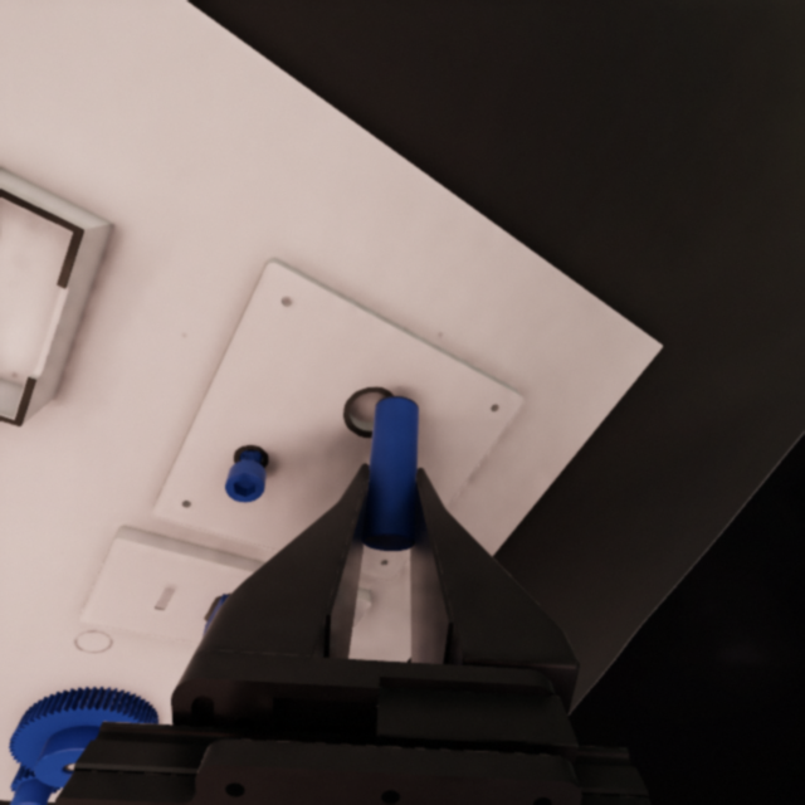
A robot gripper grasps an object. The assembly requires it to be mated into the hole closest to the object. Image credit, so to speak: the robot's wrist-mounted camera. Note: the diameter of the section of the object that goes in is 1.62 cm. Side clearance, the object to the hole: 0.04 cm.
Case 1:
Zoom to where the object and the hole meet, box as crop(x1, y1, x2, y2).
crop(280, 350, 530, 600)
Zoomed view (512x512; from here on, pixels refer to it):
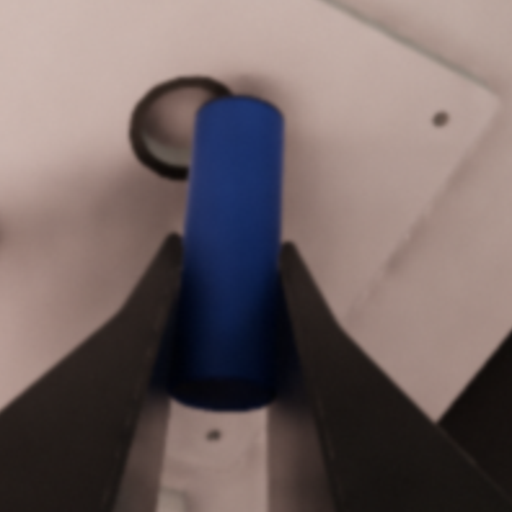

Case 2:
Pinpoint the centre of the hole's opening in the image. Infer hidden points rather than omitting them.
(187, 128)

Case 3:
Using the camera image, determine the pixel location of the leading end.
(239, 119)

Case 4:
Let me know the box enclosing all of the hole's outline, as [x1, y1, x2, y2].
[141, 87, 232, 168]

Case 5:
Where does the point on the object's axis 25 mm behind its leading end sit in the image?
(231, 244)

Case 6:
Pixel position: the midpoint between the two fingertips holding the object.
(233, 270)

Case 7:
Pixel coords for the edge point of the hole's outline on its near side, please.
(173, 89)

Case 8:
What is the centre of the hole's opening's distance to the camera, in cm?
16.8 cm

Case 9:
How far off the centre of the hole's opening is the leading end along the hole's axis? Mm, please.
7.1 mm

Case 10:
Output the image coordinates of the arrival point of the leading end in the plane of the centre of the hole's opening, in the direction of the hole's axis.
(232, 101)

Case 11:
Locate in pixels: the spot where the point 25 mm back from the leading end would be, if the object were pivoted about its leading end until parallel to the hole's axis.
(268, 191)

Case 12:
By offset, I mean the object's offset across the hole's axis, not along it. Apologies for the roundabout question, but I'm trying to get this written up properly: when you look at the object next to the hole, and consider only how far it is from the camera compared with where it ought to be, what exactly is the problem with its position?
It's too close to the camera

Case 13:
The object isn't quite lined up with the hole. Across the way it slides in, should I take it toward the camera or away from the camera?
away

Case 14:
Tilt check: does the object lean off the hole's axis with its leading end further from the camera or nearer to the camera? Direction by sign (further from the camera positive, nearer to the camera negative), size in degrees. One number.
-25

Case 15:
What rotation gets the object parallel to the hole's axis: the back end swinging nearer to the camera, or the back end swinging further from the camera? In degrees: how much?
25° nearer

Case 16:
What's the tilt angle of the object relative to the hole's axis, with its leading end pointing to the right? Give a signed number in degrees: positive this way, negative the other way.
19

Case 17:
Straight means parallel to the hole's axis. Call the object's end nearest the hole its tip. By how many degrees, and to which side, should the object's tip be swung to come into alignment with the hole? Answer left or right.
19 degrees, left

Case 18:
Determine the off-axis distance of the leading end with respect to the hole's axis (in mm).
9.9
